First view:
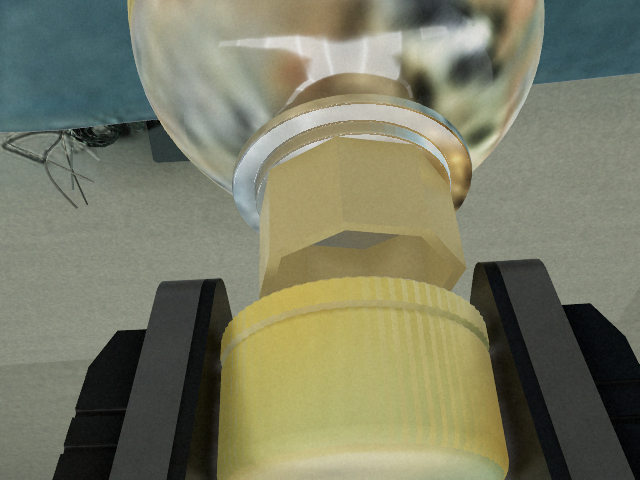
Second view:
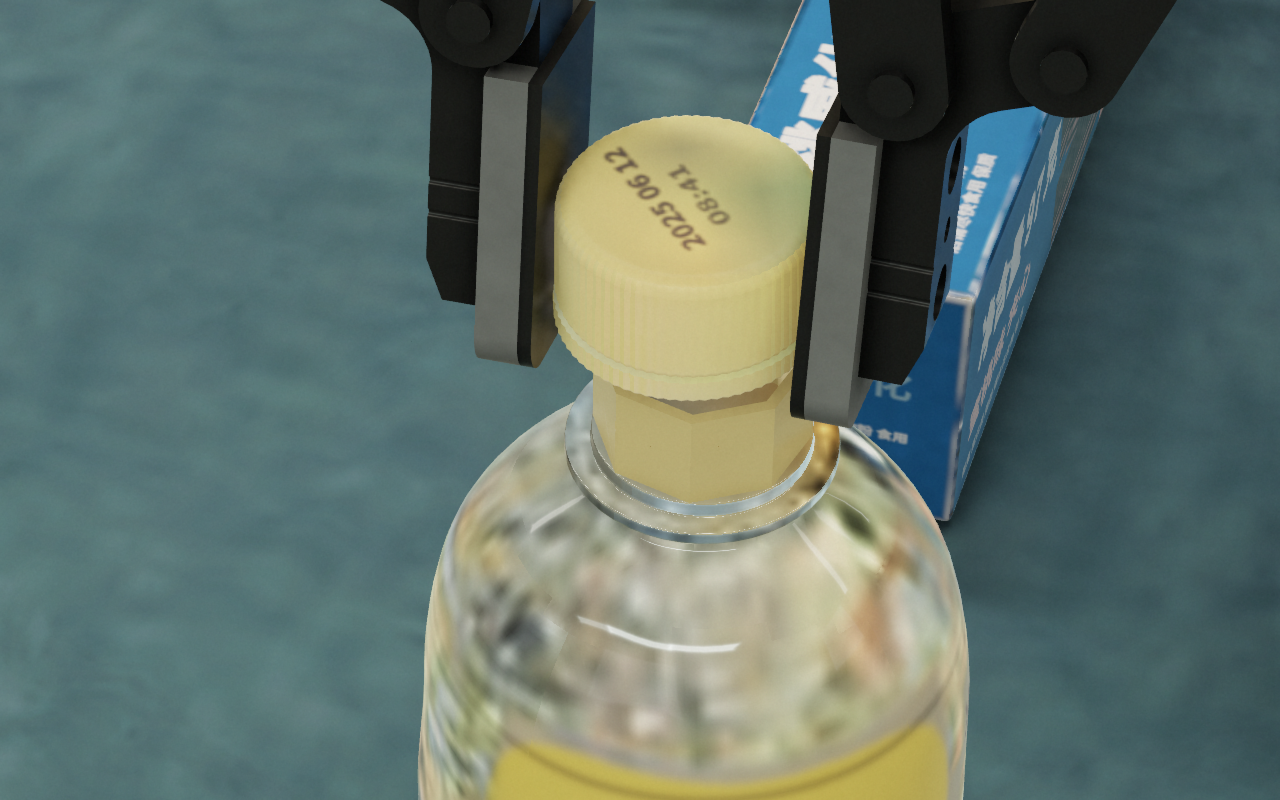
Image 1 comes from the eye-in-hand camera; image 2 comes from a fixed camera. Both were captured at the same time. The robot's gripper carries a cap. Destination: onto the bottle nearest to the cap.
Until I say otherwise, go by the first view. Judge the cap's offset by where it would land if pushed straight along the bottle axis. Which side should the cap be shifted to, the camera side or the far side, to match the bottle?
The camera side, 1.8 mm.

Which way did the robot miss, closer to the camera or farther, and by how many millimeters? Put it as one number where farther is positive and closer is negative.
+1.8 mm

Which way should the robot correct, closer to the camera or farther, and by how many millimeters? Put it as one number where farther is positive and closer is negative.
-1.8 mm

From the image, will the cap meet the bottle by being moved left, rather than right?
No
